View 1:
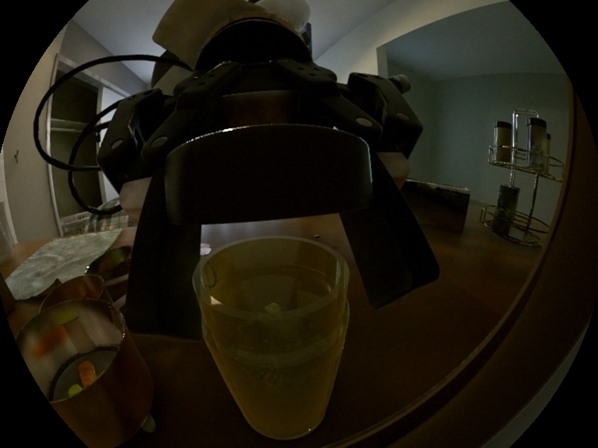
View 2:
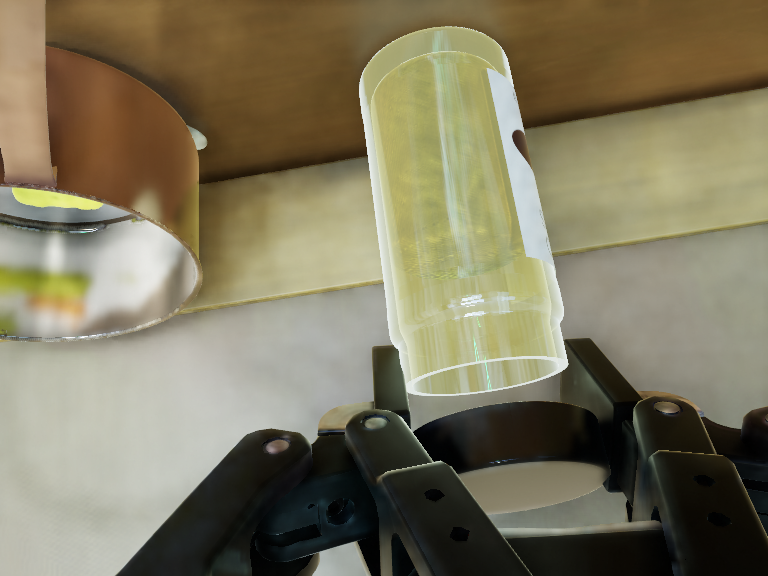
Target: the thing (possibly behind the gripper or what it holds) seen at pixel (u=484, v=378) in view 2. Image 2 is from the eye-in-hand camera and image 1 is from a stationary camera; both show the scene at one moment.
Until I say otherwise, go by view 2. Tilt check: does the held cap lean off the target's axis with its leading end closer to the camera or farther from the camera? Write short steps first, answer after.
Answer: If it were straight, the held cap would be seen about 84° from end-on
It's seen about 72° from end-on
Its back end leans 84 - 72 = 12° closer to the camera, so its leading end points farther from the camera
=> farther
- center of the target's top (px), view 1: [270, 265]
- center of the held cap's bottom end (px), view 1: [270, 209]
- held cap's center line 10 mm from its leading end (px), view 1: [267, 165]
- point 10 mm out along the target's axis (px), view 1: [267, 227]
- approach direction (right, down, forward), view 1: [0.00, 0.94, 0.33]
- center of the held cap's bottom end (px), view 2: [498, 437]
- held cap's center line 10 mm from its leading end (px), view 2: [506, 482]
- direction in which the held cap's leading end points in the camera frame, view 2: [-0.08, -0.85, 0.53]
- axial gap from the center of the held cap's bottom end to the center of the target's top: 14.0 mm
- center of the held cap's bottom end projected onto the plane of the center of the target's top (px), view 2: [487, 377]
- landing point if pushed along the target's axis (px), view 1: [272, 264]
